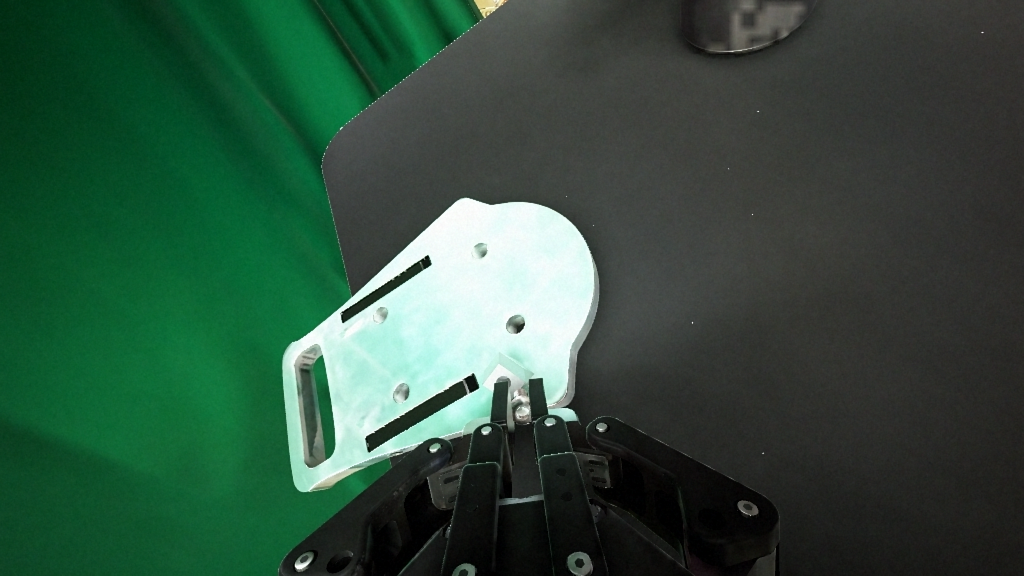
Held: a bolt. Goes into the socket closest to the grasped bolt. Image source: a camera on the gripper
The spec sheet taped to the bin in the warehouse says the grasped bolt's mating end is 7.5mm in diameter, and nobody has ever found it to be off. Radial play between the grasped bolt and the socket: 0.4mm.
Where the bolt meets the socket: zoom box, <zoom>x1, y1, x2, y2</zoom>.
<zoom>480, 350, 580, 450</zoom>
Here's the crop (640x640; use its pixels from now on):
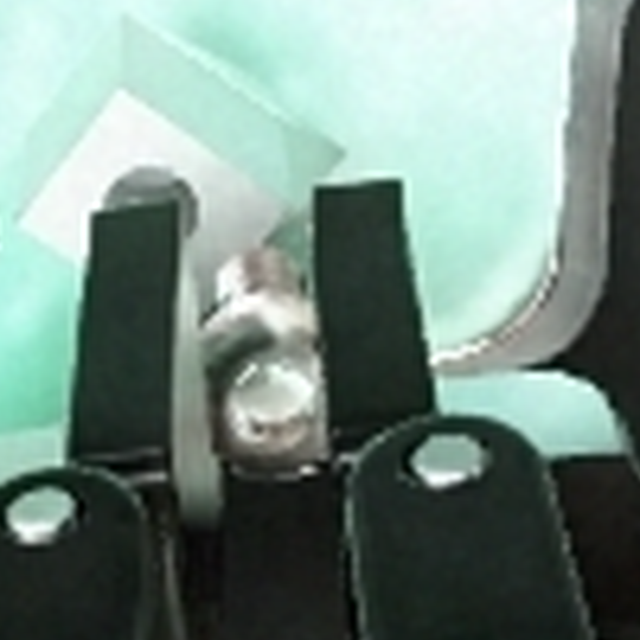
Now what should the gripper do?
Swing the bolt's rear end 6 deg away from the viewer, pivoting on its leading end. Shift the bolt 9.1 mm to the left and 7.4 mm toward the viewer. Then slide it straight in.
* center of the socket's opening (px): (149, 212)
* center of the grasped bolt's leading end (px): (262, 290)
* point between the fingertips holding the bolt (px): (263, 297)
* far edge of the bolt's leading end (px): (265, 333)
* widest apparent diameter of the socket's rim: 99 px
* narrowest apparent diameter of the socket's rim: 92 px
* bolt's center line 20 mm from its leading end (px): (270, 385)
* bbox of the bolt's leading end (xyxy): [217, 246, 306, 333]
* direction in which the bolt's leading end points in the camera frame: [-0.01, -0.07, 1.00]
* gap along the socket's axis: 0.7 mm
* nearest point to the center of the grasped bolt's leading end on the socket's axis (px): (150, 215)
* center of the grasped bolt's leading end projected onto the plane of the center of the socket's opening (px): (262, 286)
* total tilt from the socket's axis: 6 deg
